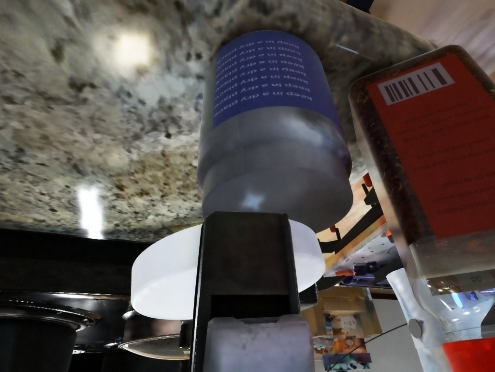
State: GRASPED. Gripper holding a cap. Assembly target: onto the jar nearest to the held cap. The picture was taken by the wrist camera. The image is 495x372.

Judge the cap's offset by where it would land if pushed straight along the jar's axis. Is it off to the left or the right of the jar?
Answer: left
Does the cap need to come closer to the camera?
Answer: Yes.
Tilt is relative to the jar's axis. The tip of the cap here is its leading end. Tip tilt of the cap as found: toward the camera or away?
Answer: As found, the tip is tilted 2° away from the camera.
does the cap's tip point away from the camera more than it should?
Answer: yes
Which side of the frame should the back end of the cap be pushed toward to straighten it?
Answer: Left
